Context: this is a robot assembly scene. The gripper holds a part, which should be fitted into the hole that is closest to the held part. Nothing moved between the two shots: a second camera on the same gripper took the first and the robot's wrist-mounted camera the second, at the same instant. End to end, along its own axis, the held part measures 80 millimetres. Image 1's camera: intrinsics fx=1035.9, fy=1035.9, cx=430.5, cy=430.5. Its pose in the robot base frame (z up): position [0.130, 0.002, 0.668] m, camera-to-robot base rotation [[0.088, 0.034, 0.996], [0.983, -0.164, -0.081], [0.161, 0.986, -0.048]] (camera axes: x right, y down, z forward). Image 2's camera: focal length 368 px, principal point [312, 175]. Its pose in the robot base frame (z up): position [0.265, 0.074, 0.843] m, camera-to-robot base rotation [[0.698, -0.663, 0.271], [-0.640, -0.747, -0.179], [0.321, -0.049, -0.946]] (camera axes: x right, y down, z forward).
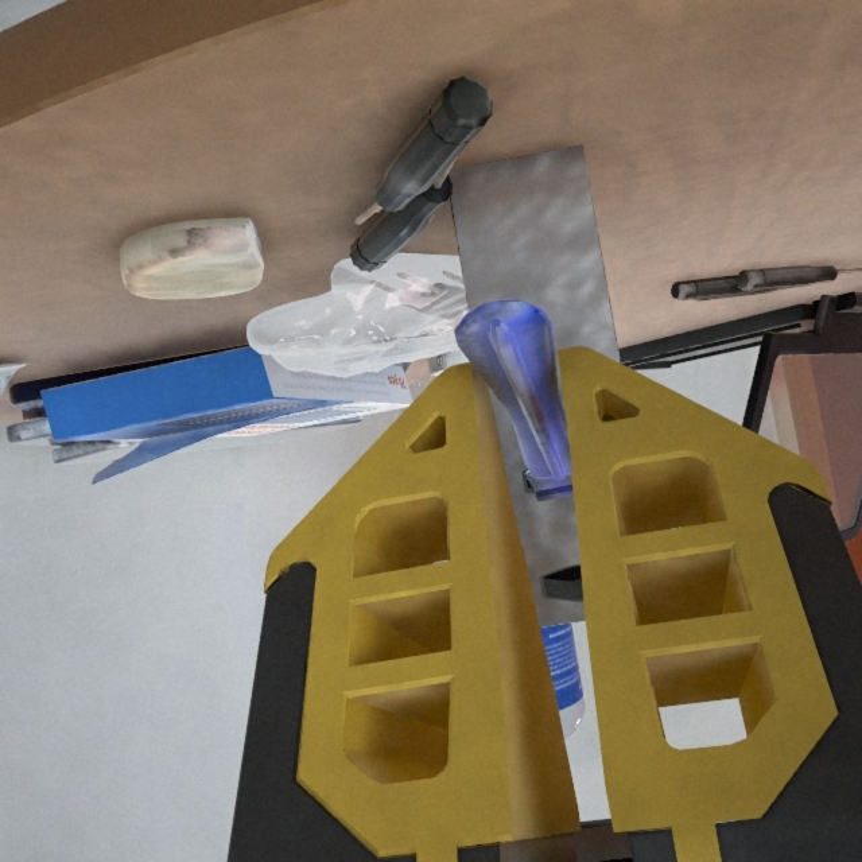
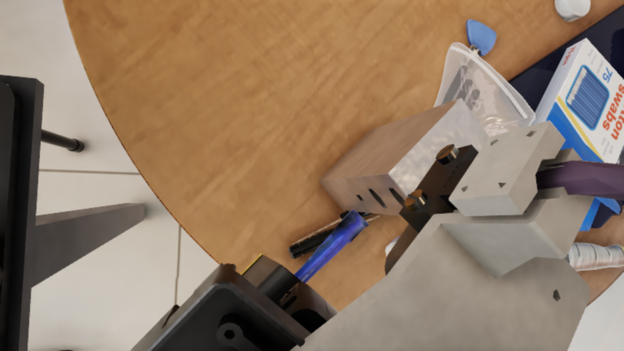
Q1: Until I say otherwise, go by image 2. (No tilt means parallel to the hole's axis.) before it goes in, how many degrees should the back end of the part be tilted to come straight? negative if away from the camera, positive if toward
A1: +16.8°
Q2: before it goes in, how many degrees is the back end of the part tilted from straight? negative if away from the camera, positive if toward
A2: -16.8°
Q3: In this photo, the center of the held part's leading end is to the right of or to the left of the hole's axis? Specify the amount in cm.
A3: 0.03 cm right
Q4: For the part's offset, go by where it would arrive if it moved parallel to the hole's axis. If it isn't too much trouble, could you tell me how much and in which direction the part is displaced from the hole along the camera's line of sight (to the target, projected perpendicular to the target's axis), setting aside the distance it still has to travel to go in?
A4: 2.0 mm toward the camera
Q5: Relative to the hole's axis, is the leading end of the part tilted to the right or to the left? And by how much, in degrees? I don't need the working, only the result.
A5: 0.5° right
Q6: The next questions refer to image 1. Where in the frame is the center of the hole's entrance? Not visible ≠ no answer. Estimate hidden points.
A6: [560, 477]
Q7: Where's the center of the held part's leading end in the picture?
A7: [567, 488]
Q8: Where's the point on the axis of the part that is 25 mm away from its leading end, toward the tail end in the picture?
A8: [551, 451]
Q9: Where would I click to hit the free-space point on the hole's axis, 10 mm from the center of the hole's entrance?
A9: [562, 478]
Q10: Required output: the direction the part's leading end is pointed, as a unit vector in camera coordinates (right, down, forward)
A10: [0.22, 0.29, 0.93]
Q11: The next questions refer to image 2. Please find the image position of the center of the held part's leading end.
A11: [361, 216]
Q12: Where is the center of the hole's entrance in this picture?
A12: [377, 198]
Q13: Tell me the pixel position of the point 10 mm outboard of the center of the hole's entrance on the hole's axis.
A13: [365, 211]
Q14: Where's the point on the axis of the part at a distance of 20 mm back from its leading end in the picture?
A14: [333, 244]
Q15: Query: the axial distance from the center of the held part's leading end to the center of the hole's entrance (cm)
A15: 1.39
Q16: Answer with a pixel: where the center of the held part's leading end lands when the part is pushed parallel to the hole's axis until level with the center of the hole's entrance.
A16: [379, 197]
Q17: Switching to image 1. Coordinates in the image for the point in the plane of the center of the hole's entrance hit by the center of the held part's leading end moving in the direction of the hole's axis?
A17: [564, 487]
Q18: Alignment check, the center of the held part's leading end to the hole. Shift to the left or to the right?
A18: Left
